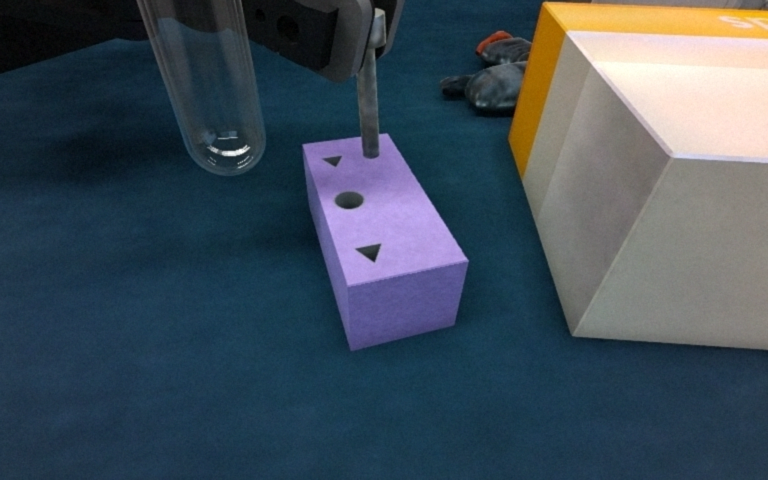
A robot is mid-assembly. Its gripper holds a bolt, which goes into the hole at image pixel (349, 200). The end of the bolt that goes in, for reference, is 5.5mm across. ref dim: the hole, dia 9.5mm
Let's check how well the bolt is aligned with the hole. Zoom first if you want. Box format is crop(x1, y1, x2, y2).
crop(260, 60, 450, 250)
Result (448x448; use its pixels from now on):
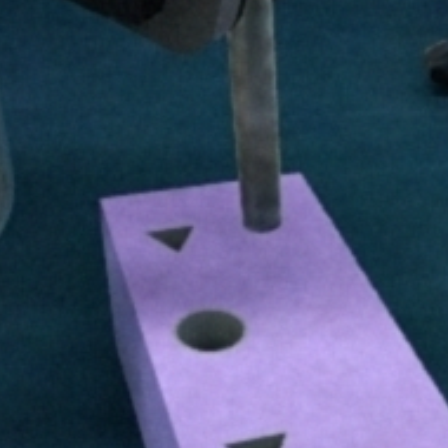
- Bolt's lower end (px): [262, 224]
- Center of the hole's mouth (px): [210, 330]
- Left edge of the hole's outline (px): [176, 330]
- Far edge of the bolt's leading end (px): [262, 214]
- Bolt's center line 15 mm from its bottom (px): [255, 120]
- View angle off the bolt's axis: 60.9 deg
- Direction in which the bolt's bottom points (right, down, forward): [0.04, 0.76, 0.65]
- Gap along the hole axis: 14.0 mm
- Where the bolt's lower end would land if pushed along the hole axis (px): [262, 307]
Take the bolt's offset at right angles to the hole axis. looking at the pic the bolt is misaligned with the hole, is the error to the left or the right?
to the right
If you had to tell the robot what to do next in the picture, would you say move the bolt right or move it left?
I'd say move it left.
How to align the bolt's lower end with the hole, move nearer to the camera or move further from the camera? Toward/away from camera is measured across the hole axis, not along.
Nearer
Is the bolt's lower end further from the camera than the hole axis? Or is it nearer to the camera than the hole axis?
Further
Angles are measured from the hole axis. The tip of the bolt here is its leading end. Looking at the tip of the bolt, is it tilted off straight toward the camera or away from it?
Toward
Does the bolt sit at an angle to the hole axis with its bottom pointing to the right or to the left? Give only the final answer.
Right
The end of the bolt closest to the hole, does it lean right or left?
It leans right.
